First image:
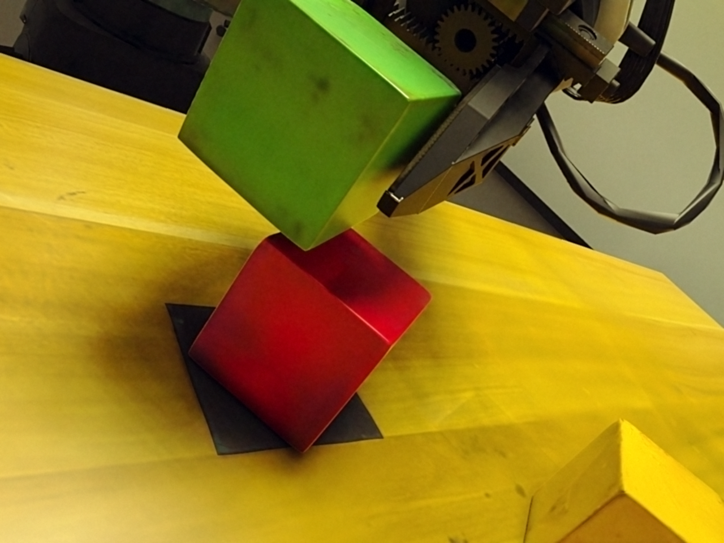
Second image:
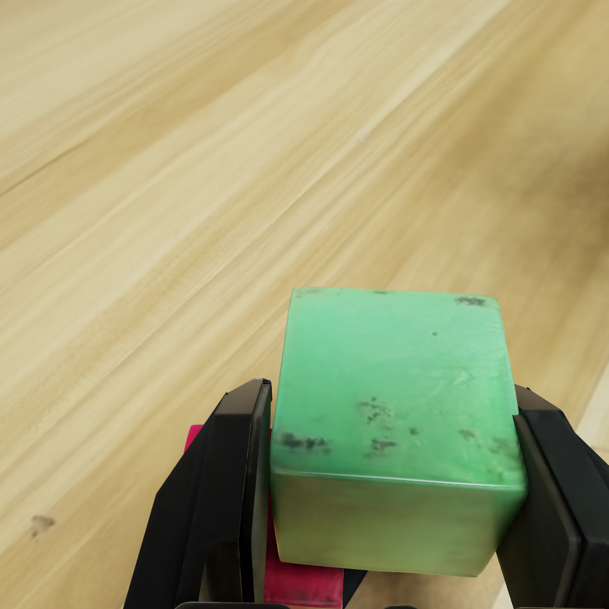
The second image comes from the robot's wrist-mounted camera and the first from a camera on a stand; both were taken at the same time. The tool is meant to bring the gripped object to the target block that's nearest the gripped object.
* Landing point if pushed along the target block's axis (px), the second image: (375, 491)

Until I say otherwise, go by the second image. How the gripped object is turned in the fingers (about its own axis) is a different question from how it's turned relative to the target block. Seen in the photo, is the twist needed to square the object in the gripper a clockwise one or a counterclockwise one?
It's a counterclockwise twist.

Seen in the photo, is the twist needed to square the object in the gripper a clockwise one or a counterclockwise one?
It's a counterclockwise twist.
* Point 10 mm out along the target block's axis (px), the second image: (255, 488)
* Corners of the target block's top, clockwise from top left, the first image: (259, 234), (329, 206), (436, 294), (393, 346)
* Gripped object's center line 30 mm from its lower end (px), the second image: (391, 401)
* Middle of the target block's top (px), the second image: (258, 505)
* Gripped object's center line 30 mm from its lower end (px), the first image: (348, 75)
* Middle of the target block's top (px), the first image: (357, 267)

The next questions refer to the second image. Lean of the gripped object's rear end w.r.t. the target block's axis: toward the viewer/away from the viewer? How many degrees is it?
Away, 4°
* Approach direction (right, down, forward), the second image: [0.00, 0.62, 0.78]

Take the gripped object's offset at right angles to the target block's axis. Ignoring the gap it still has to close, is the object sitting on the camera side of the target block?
No
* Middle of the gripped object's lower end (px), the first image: (285, 180)
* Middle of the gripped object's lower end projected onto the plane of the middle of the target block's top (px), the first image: (269, 205)
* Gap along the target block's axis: 7.9 mm

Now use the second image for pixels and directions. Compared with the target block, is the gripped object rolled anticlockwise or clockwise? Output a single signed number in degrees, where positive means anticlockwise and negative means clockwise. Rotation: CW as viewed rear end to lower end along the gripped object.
-1
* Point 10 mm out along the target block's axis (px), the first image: (379, 237)
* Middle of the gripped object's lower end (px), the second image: (378, 477)
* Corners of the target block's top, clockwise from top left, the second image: (188, 421), (346, 430), (343, 607), (152, 594)

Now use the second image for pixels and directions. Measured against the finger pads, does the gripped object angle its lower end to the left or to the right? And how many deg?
Left, 1°
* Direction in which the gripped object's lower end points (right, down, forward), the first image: [-0.53, 0.70, 0.48]
